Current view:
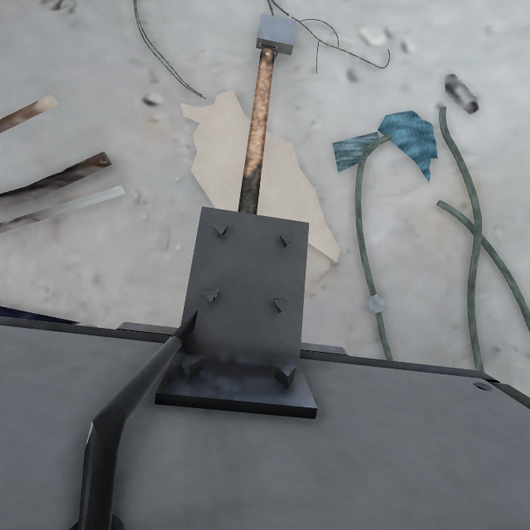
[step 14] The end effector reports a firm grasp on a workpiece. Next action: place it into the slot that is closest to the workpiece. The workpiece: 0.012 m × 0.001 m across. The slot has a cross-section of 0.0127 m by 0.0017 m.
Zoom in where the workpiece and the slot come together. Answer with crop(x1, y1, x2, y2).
crop(210, 10, 310, 110)
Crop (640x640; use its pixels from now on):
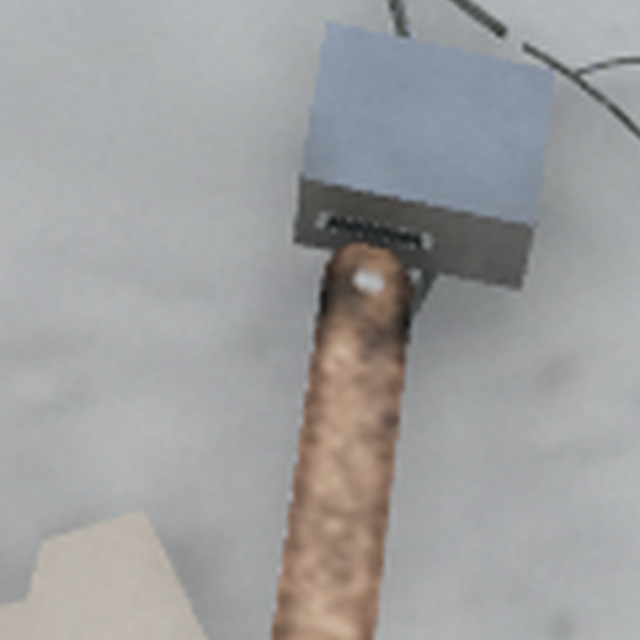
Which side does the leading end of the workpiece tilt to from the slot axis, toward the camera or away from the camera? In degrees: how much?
Away, 7°
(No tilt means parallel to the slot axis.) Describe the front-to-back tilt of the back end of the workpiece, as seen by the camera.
Leaning toward the camera
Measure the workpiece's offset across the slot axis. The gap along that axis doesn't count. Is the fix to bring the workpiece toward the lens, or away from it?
Toward the lens, 1.7 mm.
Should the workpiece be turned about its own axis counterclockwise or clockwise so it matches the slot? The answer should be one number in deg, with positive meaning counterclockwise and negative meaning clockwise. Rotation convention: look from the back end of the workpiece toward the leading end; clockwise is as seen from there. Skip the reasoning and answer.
2
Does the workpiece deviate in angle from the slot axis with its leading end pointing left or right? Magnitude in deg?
Left, 1°
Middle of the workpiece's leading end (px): (372, 251)
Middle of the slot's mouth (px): (375, 231)
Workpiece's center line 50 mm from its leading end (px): (340, 502)
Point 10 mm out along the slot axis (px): (366, 288)
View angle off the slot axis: 38°
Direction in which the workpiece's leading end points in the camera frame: [0.08, -0.90, 0.43]
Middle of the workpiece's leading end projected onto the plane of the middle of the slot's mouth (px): (373, 243)
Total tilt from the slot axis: 8°
